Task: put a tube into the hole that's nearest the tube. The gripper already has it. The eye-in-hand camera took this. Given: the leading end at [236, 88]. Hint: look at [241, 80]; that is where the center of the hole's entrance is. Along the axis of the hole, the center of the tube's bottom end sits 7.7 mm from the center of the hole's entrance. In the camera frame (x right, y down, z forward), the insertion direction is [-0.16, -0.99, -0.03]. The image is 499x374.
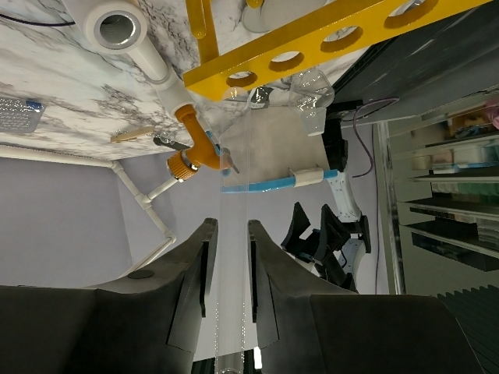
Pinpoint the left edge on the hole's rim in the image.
[226, 83]
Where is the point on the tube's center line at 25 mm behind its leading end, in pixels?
[235, 126]
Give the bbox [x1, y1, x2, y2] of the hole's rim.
[226, 71, 257, 87]
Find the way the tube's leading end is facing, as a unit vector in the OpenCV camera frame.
[0.03, -1.00, -0.03]
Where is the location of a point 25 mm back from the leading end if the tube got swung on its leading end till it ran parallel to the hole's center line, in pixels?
[242, 125]
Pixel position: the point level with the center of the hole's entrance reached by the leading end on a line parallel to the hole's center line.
[234, 76]
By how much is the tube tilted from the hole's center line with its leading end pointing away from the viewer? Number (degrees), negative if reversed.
0
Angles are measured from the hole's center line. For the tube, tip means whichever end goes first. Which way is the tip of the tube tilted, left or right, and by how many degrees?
Right, 11 degrees
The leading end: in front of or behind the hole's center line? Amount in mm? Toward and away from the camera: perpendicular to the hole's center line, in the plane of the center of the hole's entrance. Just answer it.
7.0 mm in front
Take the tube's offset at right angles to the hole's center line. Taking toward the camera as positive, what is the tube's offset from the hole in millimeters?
7.0 mm
